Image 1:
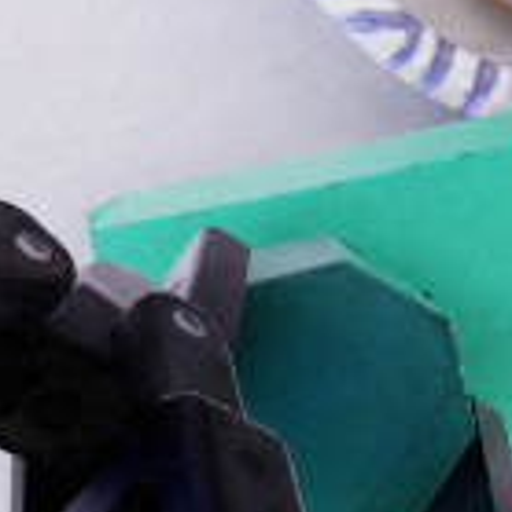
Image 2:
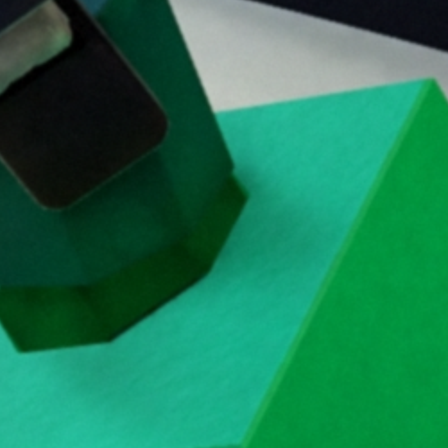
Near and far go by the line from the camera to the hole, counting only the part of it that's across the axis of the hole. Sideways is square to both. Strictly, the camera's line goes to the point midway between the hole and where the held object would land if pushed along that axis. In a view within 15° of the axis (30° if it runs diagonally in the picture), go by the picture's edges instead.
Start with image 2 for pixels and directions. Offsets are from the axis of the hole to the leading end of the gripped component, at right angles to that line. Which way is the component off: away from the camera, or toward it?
away
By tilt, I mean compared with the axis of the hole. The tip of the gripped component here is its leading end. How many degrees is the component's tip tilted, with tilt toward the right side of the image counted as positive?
-10°
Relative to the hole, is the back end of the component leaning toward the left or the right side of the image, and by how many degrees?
Toward the right side, 10 degrees
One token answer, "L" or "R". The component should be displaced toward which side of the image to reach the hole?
L
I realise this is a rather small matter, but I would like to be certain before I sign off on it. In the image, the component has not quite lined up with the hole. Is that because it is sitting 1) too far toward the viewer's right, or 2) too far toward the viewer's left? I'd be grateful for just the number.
1
